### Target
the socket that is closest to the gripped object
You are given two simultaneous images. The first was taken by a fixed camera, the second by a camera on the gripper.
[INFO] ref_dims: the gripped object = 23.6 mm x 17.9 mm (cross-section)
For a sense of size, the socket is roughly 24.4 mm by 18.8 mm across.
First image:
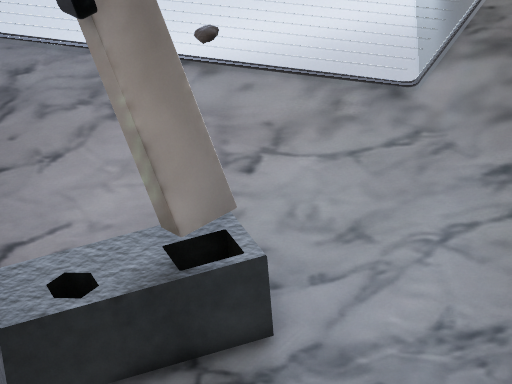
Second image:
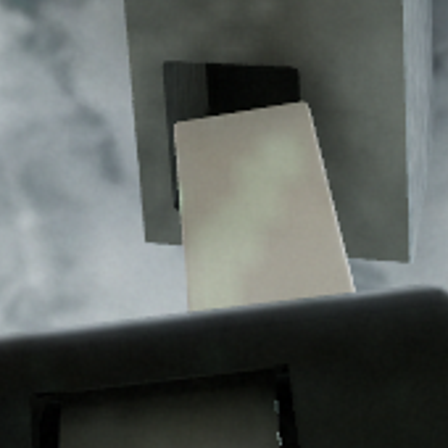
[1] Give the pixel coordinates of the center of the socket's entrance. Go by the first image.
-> (203, 249)
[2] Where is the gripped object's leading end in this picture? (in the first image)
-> (199, 218)
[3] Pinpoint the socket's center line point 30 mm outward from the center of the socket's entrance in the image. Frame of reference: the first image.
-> (195, 175)
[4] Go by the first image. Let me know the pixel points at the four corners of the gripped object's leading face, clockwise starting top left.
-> (161, 228), (217, 198), (238, 208), (181, 238)
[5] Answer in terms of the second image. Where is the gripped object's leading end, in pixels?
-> (254, 192)
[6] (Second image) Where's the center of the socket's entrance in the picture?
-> (234, 140)
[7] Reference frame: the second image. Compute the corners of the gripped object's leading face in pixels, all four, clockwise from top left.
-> (172, 120), (307, 98), (335, 263), (203, 283)
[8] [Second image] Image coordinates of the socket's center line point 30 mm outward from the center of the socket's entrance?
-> (193, 270)
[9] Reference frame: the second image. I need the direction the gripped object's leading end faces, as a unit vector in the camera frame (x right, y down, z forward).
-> [0.04, -0.21, 0.98]
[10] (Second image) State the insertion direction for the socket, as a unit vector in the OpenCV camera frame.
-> [0.26, -0.40, 0.88]
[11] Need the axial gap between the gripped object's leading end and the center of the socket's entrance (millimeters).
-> 10 mm
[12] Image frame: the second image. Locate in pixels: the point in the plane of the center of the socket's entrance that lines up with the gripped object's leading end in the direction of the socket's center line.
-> (266, 150)
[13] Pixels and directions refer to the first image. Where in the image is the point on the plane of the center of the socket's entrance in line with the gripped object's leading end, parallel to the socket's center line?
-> (202, 243)
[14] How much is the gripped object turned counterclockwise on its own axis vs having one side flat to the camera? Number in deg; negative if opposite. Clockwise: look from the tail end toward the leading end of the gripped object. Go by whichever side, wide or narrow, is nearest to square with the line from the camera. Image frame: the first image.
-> 17.7
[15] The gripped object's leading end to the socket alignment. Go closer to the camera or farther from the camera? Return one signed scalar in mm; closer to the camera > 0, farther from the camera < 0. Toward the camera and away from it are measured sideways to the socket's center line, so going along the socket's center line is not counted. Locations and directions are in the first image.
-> 5
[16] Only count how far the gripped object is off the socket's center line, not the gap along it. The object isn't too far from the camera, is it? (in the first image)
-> Yes, it is.
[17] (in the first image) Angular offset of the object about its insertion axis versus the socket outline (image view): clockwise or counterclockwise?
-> counterclockwise
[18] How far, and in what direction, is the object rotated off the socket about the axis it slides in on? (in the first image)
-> 7.0 degrees counterclockwise
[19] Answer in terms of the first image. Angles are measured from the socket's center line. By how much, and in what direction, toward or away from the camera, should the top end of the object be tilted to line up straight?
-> 9.5° toward the camera
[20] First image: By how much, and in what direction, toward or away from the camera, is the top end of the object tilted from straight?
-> 9.5° away from the camera
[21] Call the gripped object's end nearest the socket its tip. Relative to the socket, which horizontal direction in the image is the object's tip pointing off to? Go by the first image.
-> Right
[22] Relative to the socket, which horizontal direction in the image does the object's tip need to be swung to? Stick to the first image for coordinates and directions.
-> Left
